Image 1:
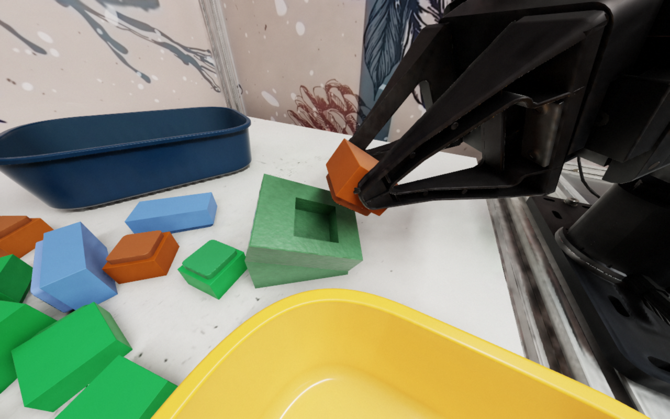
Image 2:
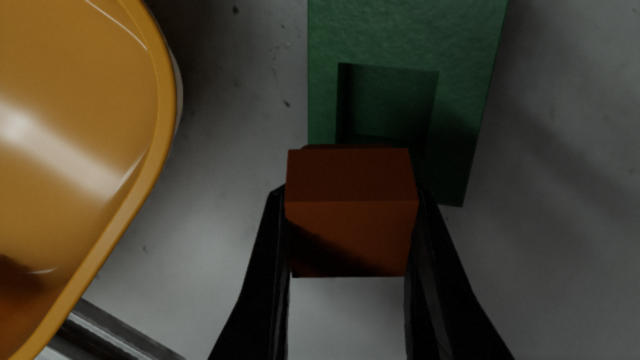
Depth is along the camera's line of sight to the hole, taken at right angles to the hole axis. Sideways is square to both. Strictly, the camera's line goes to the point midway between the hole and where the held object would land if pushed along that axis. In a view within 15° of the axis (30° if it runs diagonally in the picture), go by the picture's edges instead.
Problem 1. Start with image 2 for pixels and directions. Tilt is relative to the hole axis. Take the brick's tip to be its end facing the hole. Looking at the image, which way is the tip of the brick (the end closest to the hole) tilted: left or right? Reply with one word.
left
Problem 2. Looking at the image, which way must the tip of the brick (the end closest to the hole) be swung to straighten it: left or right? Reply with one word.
right
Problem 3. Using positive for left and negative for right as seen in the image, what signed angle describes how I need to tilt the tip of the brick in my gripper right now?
-15°
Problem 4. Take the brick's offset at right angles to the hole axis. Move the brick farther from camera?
No
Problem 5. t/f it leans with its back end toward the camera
false
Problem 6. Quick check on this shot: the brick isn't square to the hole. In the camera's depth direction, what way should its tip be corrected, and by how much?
Away from the camera, 9°
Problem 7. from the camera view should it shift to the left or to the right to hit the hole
to the right
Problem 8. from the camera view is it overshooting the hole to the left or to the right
to the left
